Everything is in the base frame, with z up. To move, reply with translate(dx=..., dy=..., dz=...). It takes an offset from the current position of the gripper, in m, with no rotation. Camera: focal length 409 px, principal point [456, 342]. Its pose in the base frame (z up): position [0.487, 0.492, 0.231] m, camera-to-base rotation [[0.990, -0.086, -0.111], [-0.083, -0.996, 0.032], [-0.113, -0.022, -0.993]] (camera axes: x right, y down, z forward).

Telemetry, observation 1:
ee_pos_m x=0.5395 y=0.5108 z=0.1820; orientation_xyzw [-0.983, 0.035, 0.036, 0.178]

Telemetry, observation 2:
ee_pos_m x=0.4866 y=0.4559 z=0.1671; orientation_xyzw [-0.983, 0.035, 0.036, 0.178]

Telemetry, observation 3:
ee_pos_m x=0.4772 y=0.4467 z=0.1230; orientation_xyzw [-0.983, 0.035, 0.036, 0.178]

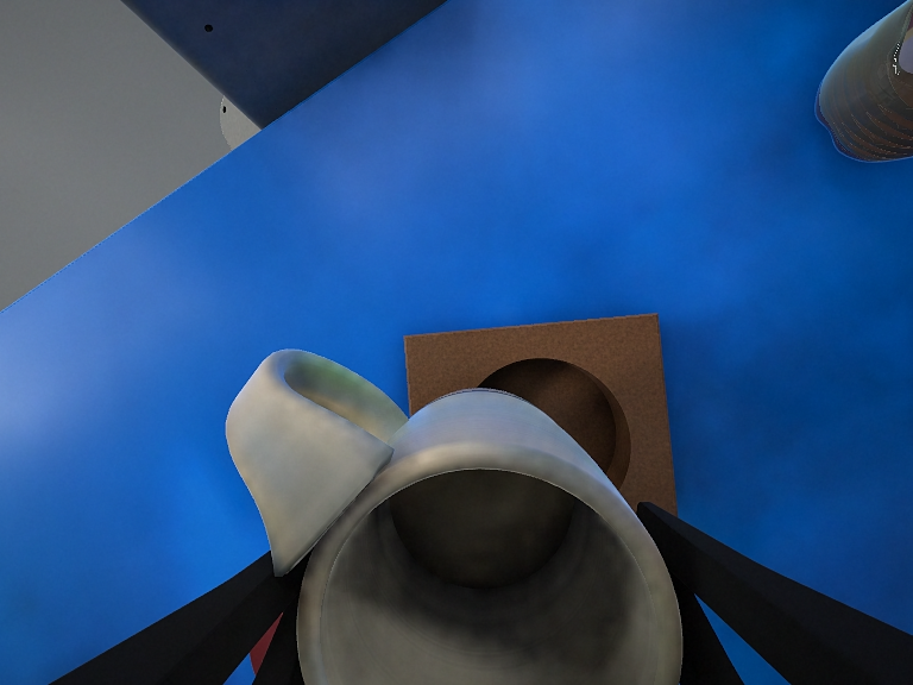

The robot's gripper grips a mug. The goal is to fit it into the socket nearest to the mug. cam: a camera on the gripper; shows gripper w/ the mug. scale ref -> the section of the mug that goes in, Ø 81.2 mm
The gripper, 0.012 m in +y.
translate(dx=0.0000, dy=0.0120, dz=0.0000)
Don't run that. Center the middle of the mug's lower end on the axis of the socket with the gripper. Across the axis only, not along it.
translate(dx=0.0294, dy=0.0092, dz=0.0000)
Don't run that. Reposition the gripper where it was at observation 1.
translate(dx=0.0623, dy=0.0641, dz=0.0590)
